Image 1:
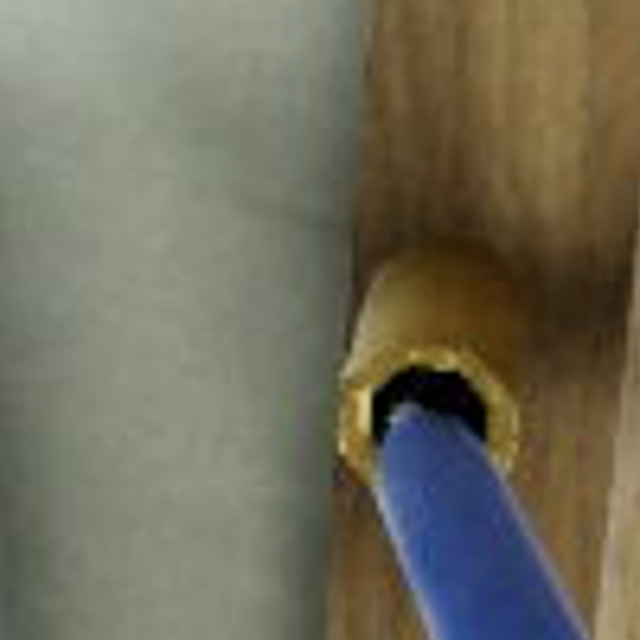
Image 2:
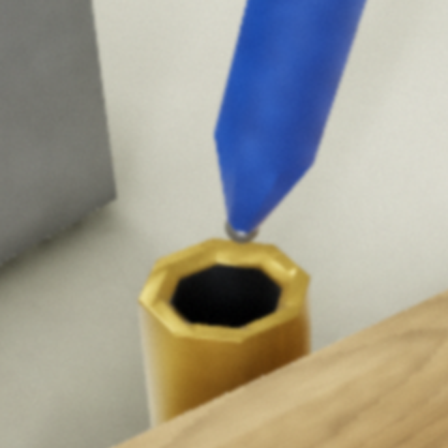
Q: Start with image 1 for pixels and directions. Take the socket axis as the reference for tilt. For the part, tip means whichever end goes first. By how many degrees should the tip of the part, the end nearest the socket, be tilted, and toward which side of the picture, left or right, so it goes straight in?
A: 14° to the right

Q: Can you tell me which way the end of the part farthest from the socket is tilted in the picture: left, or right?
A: Right

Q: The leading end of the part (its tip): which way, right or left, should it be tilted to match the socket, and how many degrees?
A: Right, 14°

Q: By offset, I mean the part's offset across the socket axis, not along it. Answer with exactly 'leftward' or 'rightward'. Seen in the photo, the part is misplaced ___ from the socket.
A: leftward

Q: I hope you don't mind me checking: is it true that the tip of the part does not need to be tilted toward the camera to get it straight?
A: No

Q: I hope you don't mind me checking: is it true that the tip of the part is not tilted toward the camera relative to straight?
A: Yes

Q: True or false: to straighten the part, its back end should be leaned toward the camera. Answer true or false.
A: false

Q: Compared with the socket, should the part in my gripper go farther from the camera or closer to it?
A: It should go farther from the camera.
